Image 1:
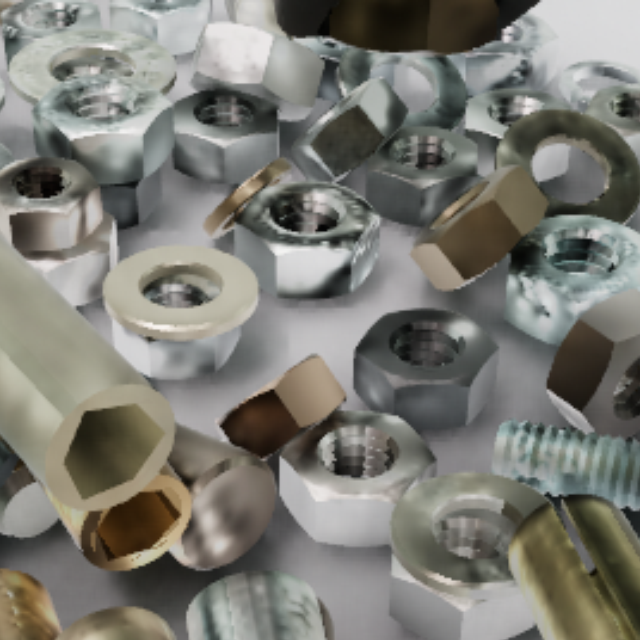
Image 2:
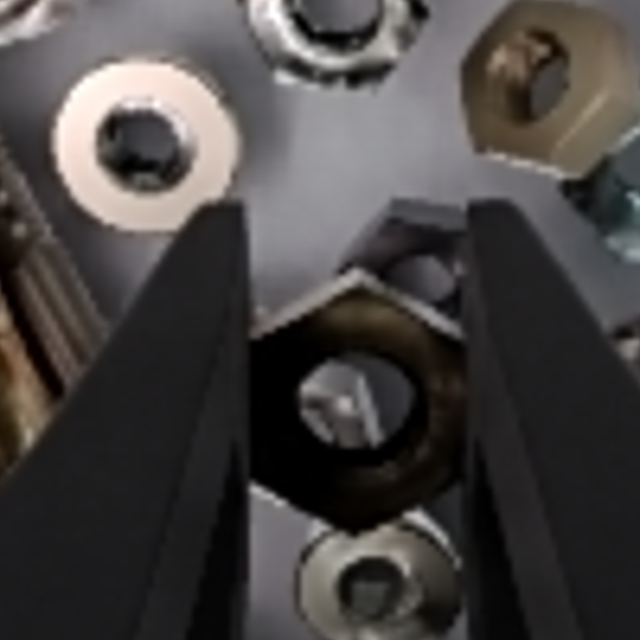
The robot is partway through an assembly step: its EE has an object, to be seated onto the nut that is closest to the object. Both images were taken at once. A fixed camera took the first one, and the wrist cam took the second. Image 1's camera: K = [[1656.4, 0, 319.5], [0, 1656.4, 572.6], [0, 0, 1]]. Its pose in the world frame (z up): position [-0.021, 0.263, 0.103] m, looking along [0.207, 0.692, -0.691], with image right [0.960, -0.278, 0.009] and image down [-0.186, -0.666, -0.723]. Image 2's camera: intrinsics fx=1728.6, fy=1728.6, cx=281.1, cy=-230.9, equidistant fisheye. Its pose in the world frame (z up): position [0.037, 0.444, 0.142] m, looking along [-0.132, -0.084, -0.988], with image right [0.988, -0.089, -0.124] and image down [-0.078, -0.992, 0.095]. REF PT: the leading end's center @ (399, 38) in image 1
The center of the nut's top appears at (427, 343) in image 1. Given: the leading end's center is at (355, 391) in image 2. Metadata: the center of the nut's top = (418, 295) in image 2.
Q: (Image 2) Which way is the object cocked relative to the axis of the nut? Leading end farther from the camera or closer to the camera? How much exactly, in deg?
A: Farther, 14.3°
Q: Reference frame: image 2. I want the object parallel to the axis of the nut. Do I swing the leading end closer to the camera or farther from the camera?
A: Closer
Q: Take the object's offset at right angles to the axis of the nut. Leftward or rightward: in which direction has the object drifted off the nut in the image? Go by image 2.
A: Leftward
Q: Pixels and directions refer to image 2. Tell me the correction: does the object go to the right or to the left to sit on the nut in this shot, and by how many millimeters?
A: To the right, 3.5 millimeters
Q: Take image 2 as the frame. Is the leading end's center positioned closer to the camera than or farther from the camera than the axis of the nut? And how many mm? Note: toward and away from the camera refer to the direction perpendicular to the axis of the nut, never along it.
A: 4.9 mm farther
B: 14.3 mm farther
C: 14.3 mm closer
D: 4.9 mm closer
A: D
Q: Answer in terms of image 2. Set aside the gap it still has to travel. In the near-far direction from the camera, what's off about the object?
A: It's too near the camera.
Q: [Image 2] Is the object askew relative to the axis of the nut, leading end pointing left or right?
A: Left
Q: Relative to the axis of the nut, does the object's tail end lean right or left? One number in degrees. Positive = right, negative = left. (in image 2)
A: 3.9
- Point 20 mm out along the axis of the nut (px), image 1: (439, 162)
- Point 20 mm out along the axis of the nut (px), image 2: (404, 399)
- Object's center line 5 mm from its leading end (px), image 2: (356, 407)
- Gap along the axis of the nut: 29.6 mm
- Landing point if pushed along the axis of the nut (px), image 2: (385, 236)
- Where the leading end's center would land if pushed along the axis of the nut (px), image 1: (387, 316)
